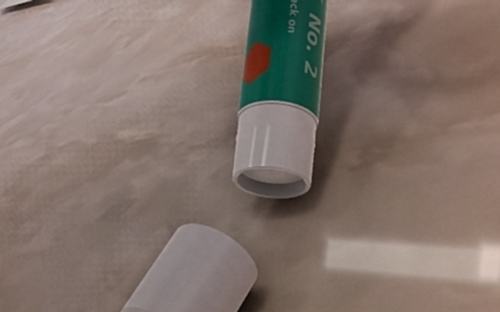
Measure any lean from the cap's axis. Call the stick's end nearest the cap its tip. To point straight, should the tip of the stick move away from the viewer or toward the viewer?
toward
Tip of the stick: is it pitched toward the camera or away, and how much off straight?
Away, 11°
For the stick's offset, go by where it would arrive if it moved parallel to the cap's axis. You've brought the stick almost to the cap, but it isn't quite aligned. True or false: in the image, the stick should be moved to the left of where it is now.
True
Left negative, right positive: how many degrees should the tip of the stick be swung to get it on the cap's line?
-24°
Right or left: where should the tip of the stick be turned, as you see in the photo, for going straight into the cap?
left
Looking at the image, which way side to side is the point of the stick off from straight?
Right
